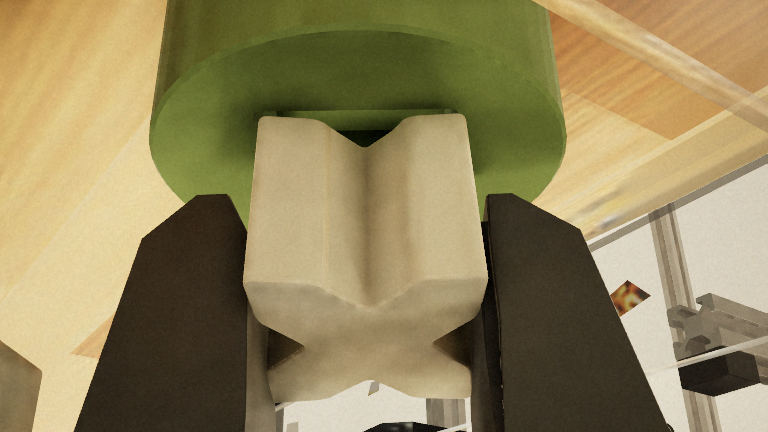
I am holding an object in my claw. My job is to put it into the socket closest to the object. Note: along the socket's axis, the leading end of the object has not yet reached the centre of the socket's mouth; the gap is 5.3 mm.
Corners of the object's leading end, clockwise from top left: (258, 114), (468, 111), (454, 244), (276, 247)
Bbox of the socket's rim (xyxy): [251, 108, 461, 213]
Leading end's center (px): (364, 184)
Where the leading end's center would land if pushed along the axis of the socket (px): (364, 150)
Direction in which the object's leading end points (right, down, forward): [-0.03, -0.75, 0.66]
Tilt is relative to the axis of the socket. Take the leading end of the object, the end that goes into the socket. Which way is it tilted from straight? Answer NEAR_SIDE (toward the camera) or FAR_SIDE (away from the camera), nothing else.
FAR_SIDE
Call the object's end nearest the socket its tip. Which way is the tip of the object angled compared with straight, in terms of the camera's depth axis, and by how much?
Away from the camera, 12°
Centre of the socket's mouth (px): (359, 165)
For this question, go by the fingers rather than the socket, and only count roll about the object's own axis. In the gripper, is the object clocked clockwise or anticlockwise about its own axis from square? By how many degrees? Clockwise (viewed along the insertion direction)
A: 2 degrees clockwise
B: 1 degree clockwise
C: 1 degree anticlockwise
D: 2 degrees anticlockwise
A
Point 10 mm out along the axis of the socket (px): (359, 231)
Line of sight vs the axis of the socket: 58 degrees
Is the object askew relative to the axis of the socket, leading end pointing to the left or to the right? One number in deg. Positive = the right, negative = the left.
-1
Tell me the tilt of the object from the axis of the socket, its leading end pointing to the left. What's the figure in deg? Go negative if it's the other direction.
1
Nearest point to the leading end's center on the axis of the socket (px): (359, 199)
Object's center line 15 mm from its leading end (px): (366, 277)
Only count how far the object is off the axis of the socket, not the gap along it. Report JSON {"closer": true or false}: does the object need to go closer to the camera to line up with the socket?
{"closer": false}
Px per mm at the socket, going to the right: 7.4
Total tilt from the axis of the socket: 12 degrees
